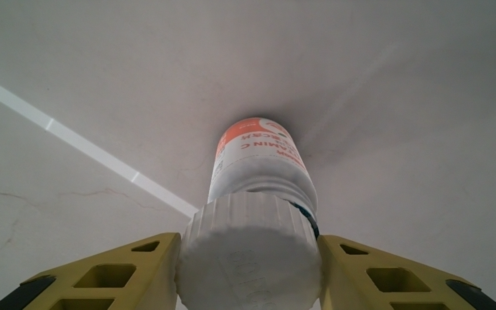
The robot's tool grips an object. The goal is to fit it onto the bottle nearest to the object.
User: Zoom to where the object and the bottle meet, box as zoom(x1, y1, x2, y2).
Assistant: zoom(120, 70, 360, 310)
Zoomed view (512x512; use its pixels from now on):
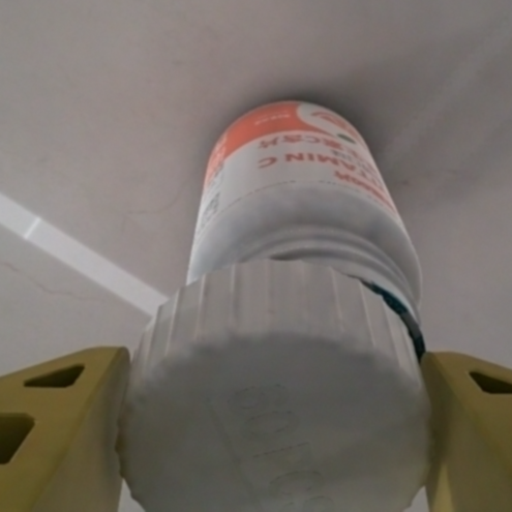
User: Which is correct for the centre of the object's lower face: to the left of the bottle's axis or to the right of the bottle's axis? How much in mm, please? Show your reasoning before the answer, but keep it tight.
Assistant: Leading end at (274, 377), bottle at (314, 371)
Gap along the axis ≈ 3.3 mm
Pushed straight on, it lands at (273, 363)
Its miss has a component of 39.7 px to the left
Scale that way ≈ 6.45 px/mm
Offset = 39.7 / 6.45 = 6.2 mm
Final answer: left, 6.2 mm
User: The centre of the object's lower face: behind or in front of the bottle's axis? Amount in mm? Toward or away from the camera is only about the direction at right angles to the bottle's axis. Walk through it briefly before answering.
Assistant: Leading end at (274, 377), bottle at (314, 371)
Gap along the axis ≈ 3.3 mm
Pushed straight on, it lands at (273, 363)
Its miss has a component of 11.3 px toward the viewer
Scale that way ≈ 5.17 px/mm
Offset = 11.3 / 5.17 = 2.2 mm
Final answer: in front, 2.2 mm
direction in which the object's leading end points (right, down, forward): [-0.02, -0.42, 0.91]
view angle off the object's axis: 42°
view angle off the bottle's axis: 40°
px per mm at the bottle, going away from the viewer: 5.1
